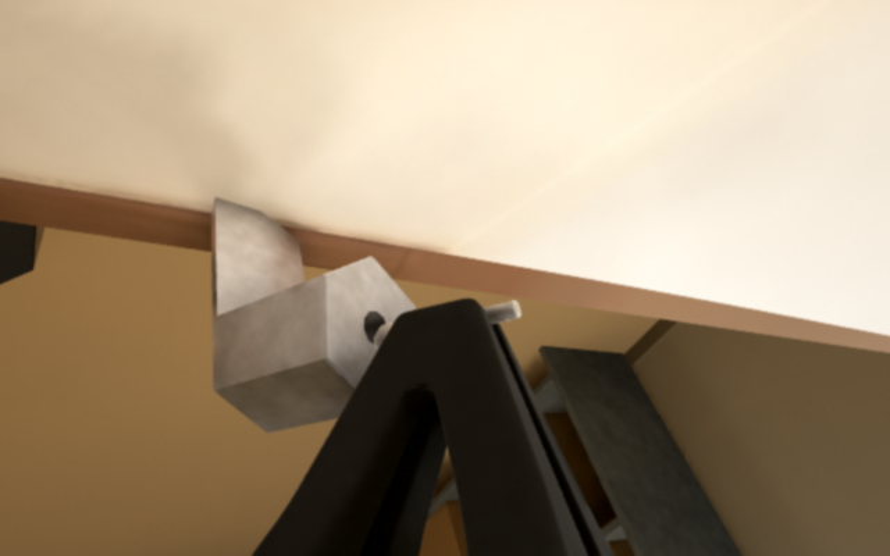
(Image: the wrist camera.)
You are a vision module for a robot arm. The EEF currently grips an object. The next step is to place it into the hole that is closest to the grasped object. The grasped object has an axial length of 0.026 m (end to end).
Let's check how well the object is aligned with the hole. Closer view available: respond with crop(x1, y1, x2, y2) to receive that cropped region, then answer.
crop(300, 210, 560, 470)
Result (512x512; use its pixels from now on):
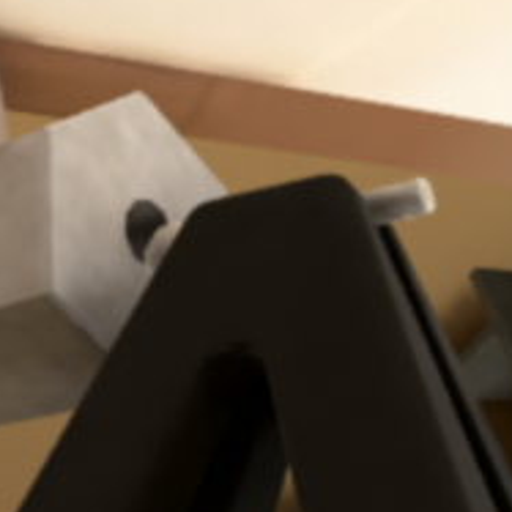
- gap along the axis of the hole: 3 mm
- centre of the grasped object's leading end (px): [155, 261]

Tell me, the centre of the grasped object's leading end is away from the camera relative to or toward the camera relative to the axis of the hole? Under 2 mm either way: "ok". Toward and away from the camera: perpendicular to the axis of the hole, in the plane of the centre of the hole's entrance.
toward
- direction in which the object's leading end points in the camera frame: [-0.86, 0.24, 0.44]
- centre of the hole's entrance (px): [149, 233]
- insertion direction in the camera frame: [-0.82, 0.27, 0.51]
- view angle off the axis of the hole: 51°
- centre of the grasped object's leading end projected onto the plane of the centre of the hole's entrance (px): [128, 269]

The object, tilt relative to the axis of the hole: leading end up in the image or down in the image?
up
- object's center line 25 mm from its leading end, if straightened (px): [404, 190]

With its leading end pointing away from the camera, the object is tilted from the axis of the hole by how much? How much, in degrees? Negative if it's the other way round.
-4

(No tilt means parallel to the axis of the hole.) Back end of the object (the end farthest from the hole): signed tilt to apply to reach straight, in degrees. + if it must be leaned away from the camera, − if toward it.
-4°
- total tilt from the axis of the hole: 5°
